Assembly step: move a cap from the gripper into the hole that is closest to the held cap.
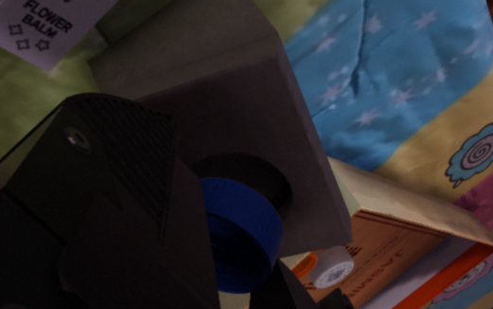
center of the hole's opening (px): (235, 198)
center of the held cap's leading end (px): (232, 216)
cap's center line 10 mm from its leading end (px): (218, 242)
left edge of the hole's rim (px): (179, 190)
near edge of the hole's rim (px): (242, 152)
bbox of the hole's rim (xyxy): [180, 152, 292, 238]
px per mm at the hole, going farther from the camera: 2.5
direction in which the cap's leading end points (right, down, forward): [0.34, -0.61, 0.71]
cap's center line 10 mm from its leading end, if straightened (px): (228, 242)
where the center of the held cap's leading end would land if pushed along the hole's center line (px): (235, 192)

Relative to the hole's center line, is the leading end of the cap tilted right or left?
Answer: right

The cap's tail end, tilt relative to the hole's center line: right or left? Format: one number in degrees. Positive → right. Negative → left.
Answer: -14

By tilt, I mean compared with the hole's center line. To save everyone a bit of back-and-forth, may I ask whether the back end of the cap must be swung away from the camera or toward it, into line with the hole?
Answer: Toward

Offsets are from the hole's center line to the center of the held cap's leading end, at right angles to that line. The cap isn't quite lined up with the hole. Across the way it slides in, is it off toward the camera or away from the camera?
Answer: toward
